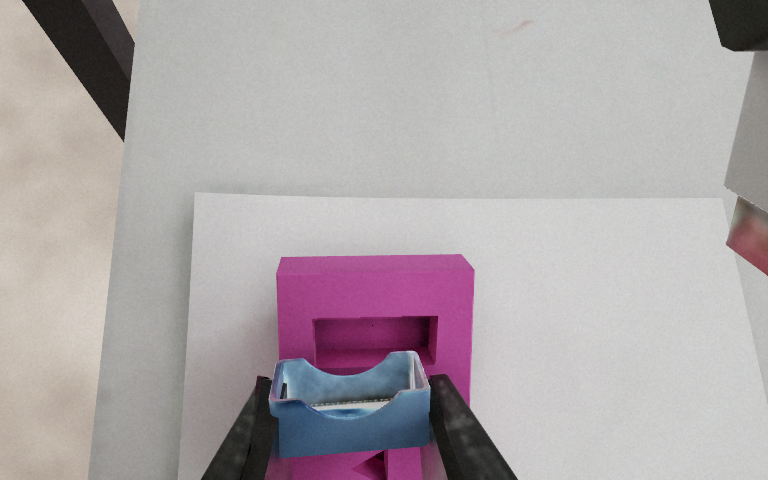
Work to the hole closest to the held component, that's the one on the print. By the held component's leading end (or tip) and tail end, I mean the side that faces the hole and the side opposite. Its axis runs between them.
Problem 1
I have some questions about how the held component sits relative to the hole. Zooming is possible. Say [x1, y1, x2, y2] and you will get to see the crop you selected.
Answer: [180, 140, 520, 480]
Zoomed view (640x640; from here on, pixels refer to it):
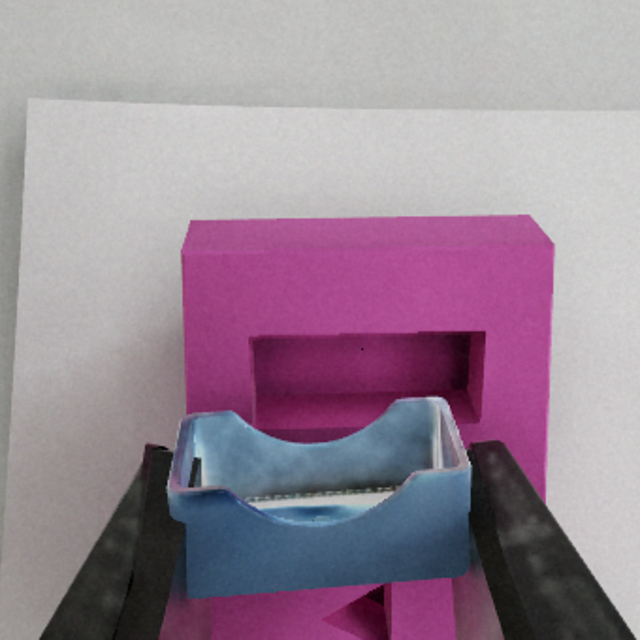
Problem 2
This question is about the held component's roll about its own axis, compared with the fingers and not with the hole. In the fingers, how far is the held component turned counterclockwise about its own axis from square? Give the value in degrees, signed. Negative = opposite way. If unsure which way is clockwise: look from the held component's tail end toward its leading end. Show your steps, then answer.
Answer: Across its leading end, its midline runs from [185, 462] to [446, 443]
Square in the fingers, that would run from [184, 459] to [446, 445]
So it's rolled about 1° counterclockwise
Answer: 1
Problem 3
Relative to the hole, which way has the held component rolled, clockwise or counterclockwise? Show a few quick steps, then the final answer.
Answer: Across its leading end, its midline runs from [185, 462] to [446, 443]
Matched to the hole, that would run from [184, 457] to [446, 448]
So it's rolled about 2° counterclockwise
Answer: counterclockwise
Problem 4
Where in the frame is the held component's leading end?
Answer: [317, 452]
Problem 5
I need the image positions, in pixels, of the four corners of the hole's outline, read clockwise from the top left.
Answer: [248, 336], [486, 330], [484, 423], [250, 430]
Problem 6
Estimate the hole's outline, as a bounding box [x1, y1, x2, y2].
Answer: [248, 330, 486, 430]
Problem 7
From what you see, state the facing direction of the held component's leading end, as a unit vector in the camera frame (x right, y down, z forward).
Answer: [-0.09, -0.21, 0.97]
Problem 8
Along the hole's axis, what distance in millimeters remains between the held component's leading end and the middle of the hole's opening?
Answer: 16.9 mm
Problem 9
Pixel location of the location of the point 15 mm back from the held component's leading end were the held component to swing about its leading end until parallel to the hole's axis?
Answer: [322, 535]
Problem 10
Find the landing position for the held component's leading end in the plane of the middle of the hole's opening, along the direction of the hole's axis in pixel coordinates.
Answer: [312, 382]
